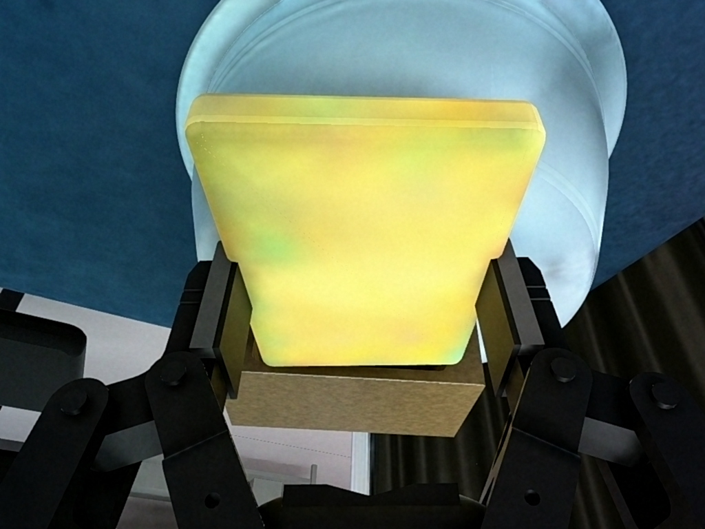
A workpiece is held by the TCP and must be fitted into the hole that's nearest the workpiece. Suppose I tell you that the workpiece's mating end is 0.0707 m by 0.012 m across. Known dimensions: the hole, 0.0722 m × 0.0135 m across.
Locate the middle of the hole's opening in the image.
(350, 349)
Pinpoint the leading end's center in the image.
(361, 353)
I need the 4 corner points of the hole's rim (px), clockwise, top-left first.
(256, 328), (444, 339), (447, 371), (250, 360)
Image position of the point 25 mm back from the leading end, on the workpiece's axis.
(362, 317)
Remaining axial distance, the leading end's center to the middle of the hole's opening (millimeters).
4.9 mm
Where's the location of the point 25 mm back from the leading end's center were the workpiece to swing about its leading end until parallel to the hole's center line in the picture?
(367, 315)
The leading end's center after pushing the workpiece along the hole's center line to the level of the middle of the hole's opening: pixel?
(360, 359)
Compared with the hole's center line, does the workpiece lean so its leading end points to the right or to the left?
right
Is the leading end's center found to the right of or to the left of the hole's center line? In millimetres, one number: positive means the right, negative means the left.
4.2
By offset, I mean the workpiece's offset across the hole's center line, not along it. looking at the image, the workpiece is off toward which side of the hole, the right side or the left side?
the right side
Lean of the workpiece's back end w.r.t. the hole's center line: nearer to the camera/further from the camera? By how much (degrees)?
nearer, 2 deg
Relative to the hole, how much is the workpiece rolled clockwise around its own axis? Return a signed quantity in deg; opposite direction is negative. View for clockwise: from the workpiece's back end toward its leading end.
-2
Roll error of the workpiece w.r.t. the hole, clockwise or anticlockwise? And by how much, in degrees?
anticlockwise, 2 deg
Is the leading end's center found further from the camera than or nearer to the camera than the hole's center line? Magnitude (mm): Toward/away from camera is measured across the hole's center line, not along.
nearer, 3.4 mm
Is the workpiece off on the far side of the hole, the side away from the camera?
No
